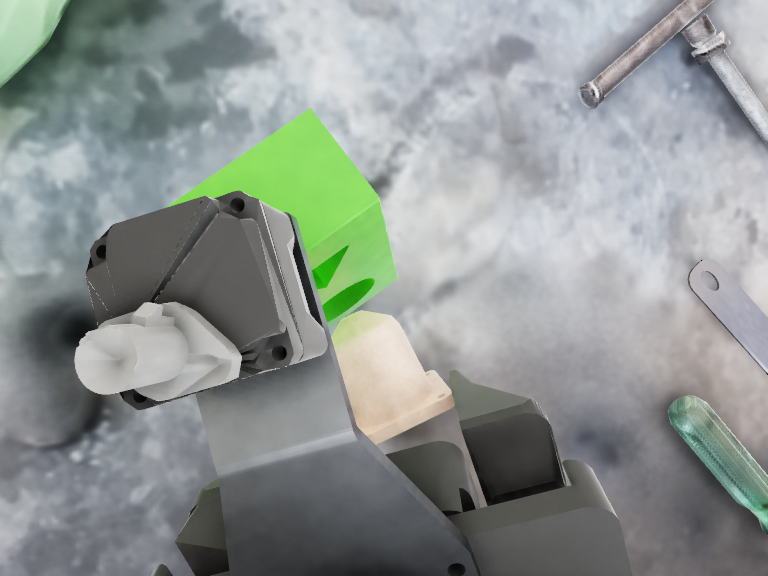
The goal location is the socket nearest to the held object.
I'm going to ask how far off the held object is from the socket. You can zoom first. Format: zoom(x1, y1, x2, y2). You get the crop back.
zoom(240, 170, 500, 430)
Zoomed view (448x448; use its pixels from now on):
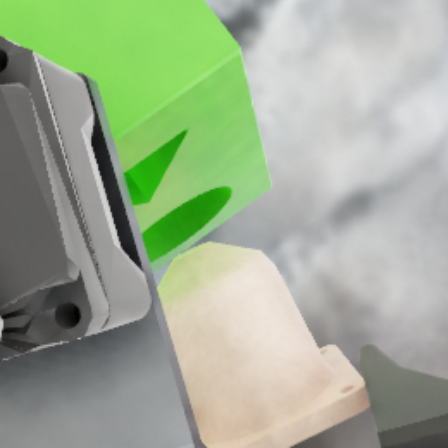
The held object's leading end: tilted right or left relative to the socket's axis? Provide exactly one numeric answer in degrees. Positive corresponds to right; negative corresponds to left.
10
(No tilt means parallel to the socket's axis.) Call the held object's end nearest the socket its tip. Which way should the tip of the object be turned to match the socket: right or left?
Left
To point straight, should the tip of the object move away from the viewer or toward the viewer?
away
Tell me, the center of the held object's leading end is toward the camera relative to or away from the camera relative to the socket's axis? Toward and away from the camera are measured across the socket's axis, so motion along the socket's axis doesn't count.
Toward
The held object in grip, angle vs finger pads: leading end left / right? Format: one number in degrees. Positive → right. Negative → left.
-7
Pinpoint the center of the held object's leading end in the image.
(191, 251)
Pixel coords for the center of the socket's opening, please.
(174, 230)
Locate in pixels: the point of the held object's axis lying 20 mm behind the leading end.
(230, 332)
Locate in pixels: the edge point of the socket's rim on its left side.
(116, 271)
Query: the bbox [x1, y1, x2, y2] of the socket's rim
[114, 186, 232, 272]
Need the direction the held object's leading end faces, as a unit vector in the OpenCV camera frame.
[-0.42, -0.90, -0.08]
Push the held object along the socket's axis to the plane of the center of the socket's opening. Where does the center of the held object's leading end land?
(170, 221)
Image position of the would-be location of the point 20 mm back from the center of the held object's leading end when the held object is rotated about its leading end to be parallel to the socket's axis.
(244, 325)
